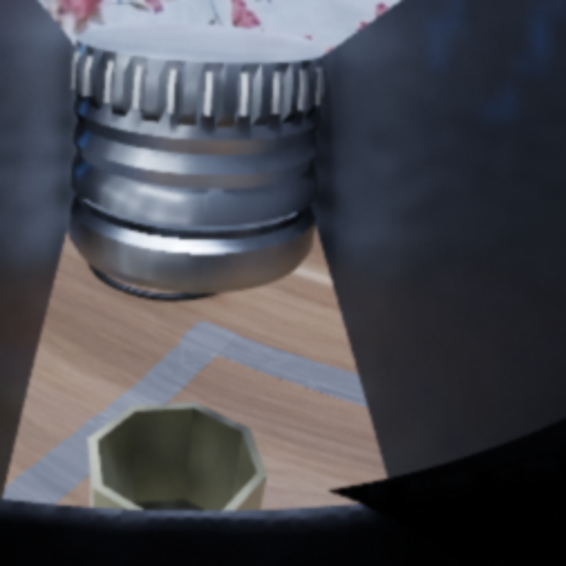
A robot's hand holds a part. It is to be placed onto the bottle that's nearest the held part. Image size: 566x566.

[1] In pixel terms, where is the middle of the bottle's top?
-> (175,458)
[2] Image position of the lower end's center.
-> (190,242)
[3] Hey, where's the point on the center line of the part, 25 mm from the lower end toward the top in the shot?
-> (199,64)
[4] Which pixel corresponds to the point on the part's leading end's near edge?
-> (185,296)
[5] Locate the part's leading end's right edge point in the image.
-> (310,247)
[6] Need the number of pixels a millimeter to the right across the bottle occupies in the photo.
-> 6.6
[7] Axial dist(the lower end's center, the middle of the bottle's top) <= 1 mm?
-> no
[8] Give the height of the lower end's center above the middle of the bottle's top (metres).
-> 0.036 m
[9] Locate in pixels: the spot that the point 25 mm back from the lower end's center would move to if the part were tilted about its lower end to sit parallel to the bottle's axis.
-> (203,69)
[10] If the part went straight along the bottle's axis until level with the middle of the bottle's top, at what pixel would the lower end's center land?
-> (176,427)
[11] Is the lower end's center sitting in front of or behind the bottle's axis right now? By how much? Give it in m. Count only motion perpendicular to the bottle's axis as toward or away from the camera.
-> behind, 0.007 m
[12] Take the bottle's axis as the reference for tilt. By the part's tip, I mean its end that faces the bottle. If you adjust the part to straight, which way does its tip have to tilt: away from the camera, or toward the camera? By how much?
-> Away from the camera, 7 degrees
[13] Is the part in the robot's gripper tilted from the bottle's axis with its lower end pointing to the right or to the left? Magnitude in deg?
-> right, 1°
